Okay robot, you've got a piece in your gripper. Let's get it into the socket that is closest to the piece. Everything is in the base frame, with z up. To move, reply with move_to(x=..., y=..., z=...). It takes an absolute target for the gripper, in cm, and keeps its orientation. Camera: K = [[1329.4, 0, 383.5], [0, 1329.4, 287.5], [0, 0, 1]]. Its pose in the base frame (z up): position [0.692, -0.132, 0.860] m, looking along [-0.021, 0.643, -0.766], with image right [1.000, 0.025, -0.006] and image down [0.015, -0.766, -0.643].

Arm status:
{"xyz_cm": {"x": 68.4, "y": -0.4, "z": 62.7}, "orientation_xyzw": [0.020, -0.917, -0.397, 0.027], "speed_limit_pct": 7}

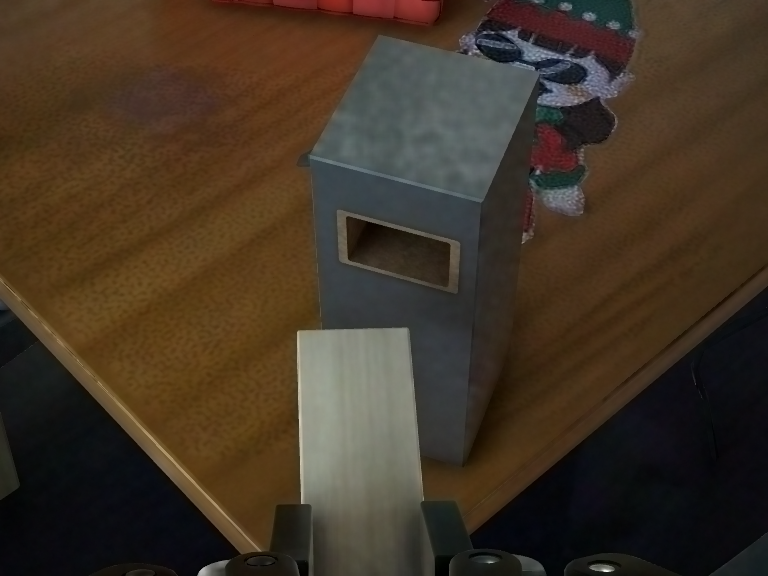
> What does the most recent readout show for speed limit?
7%
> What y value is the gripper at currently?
-0.4 cm
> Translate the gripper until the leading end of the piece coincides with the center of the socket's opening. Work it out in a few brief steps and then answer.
Now at {"x": 68.4, "y": -0.4, "z": 62.7}
Move by {"x": 1.0, "y": 2.6, "z": 0.2}
x: 68.4 + 1.0 = 69.4
y: -0.4 + 2.6 = 2.2
z: 62.7 + 0.2 = 62.9
So: move_to(x=69.4, y=2.2, z=62.9)
